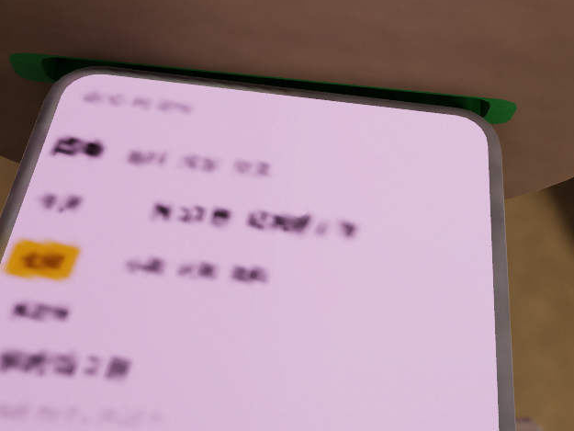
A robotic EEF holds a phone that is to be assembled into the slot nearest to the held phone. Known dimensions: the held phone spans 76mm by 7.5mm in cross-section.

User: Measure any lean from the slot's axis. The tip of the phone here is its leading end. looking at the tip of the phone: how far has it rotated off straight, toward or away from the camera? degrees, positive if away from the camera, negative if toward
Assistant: +13.2°
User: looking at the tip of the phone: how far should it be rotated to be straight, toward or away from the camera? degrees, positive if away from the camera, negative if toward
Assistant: -13.2°
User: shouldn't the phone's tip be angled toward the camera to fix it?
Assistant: yes
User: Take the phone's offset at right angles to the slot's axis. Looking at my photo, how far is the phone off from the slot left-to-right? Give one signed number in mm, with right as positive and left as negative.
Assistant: +2 mm
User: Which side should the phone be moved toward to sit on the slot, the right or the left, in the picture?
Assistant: left
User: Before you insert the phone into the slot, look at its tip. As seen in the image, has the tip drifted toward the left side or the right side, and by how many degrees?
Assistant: The right side, 1.7 degrees
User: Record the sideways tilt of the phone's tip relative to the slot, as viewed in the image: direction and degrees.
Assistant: Right, 1.7°
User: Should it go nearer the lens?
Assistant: No
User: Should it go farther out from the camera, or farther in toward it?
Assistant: Farther out from the camera, 2 mm.
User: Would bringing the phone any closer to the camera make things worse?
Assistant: Yes
